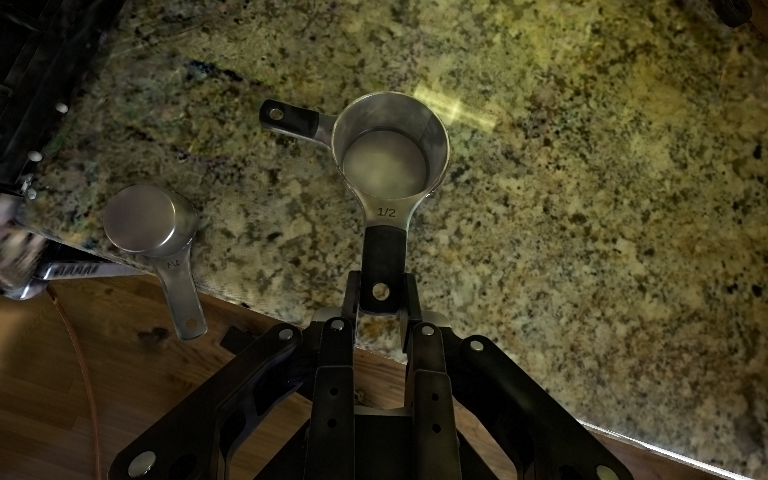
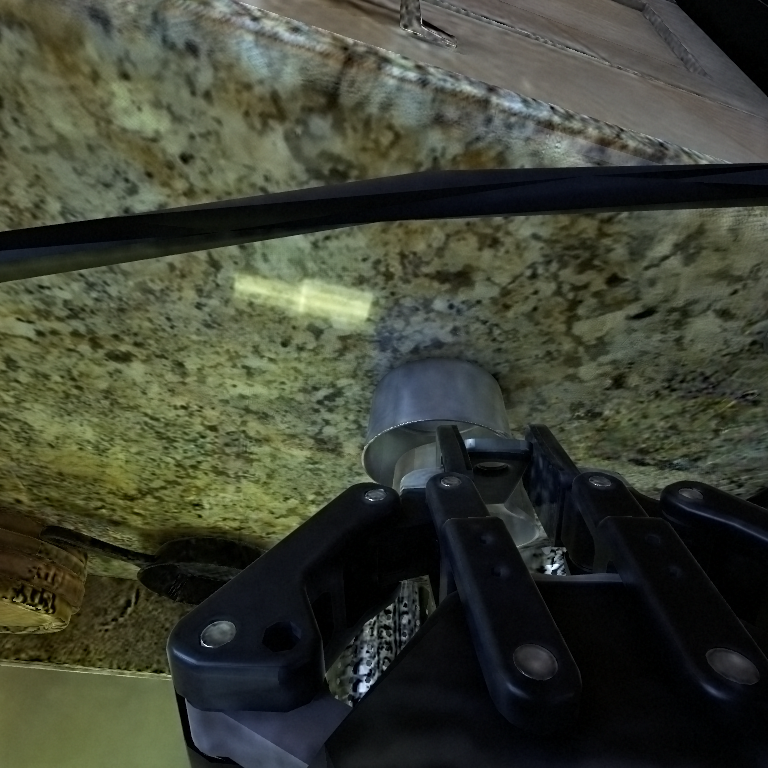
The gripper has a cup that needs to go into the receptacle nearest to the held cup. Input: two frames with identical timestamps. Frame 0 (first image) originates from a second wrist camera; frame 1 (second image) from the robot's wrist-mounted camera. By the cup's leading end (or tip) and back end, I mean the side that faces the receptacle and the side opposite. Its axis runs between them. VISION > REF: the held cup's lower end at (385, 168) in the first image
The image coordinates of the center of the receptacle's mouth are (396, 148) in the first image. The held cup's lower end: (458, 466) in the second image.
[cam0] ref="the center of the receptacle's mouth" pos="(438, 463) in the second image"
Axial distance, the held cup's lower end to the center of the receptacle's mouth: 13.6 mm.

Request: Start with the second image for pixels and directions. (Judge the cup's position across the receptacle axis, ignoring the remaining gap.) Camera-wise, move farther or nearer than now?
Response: Farther
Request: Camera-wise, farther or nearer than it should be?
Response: Nearer
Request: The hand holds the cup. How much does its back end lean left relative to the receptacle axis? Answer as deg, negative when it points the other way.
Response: 1
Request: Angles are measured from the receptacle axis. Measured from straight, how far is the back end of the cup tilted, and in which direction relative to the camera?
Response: 6°, away from the camera
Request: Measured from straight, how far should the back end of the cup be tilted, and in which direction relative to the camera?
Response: 6°, toward the camera
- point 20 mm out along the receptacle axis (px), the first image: (400, 137)
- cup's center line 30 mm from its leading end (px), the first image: (390, 147)
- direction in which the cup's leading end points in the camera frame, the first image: [-0.10, 0.19, 0.98]
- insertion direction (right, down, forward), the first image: [-0.09, 0.08, 0.99]
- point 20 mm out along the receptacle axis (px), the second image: (439, 496)
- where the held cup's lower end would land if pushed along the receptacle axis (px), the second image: (457, 443)
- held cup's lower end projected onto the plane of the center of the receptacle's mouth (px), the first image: (383, 174)
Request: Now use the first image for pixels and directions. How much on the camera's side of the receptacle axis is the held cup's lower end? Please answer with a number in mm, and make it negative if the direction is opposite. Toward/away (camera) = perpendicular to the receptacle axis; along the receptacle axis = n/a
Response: 22.8
